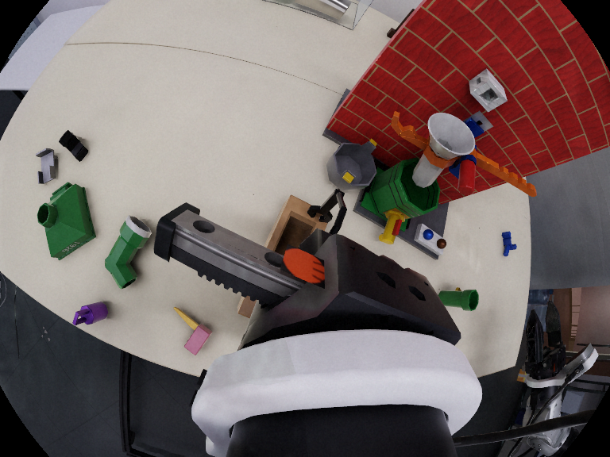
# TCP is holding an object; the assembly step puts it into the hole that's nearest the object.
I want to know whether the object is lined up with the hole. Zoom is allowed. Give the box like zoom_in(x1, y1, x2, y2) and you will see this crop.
zoom_in(220, 180, 380, 340)
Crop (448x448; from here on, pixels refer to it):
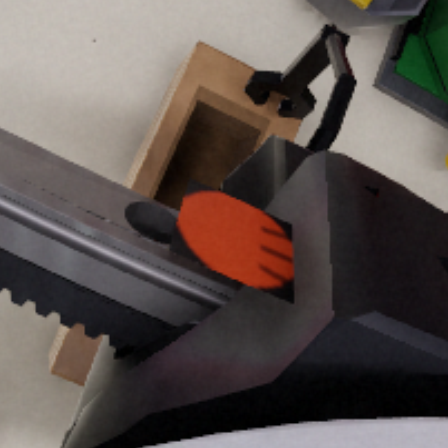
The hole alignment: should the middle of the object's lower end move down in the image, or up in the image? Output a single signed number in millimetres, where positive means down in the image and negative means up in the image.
5.3
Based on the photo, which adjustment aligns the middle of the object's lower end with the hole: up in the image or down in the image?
down
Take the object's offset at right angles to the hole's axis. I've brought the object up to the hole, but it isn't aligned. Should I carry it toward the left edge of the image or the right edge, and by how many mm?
The left edge, 11.1 mm
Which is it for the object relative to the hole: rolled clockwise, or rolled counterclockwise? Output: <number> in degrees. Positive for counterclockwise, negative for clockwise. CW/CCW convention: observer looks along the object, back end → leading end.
-1
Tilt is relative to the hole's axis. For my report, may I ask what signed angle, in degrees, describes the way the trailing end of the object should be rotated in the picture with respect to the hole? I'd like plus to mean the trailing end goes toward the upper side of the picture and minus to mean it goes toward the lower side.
-7°
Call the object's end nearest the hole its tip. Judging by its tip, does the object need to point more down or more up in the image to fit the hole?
up
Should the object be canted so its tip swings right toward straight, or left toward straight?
Left
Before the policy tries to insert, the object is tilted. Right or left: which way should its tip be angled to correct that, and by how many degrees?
Left, 2 degrees
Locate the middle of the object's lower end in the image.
(236, 185)
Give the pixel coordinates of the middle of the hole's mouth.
(191, 203)
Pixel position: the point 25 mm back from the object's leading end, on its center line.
(259, 167)
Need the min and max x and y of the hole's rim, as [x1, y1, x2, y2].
[116, 99, 261, 310]
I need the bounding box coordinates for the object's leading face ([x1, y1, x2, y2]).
[180, 92, 288, 285]
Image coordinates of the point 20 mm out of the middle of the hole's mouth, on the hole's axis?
(206, 200)
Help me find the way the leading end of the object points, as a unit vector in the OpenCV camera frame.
[-0.25, 0.26, 0.93]
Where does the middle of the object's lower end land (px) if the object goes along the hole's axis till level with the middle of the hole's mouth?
(224, 188)
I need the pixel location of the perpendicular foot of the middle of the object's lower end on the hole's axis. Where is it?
(201, 201)
